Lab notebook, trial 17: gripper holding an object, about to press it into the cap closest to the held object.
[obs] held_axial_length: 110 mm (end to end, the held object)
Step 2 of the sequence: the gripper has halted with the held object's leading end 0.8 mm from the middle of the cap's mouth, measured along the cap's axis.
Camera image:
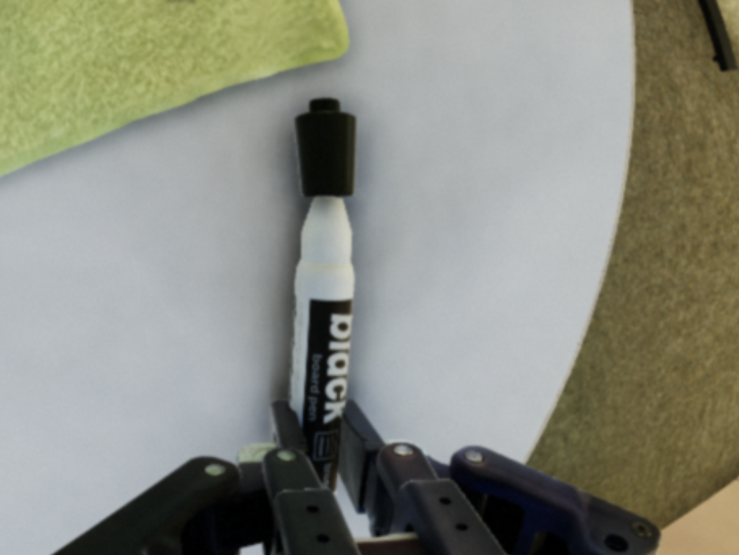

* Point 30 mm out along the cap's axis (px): (329, 297)
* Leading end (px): (328, 197)
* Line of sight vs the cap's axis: 88 degrees
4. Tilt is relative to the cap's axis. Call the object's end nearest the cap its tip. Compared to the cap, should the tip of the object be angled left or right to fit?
Left.
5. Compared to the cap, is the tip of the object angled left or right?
Right.
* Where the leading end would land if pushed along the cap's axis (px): (328, 194)
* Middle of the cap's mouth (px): (327, 194)
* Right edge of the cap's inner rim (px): (353, 194)
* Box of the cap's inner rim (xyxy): [302, 193, 353, 195]
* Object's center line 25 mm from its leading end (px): (324, 283)
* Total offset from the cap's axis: 0 mm
